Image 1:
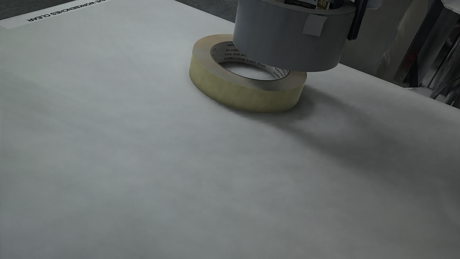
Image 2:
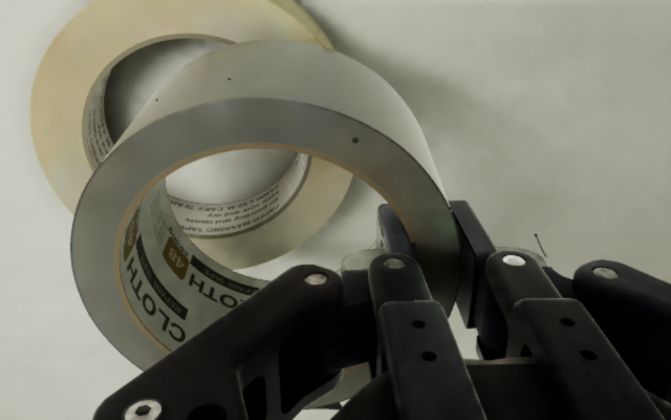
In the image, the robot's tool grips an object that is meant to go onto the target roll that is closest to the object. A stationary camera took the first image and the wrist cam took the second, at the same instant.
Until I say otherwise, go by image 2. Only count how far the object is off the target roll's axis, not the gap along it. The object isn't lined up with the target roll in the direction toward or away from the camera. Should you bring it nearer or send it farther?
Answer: Nearer

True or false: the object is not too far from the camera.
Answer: False

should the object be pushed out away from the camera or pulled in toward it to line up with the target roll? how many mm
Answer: pulled in toward the camera, 1 mm

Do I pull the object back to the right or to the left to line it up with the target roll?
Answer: left

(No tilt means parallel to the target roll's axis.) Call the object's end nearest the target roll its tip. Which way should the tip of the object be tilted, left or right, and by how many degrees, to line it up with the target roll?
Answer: Left, 4 degrees
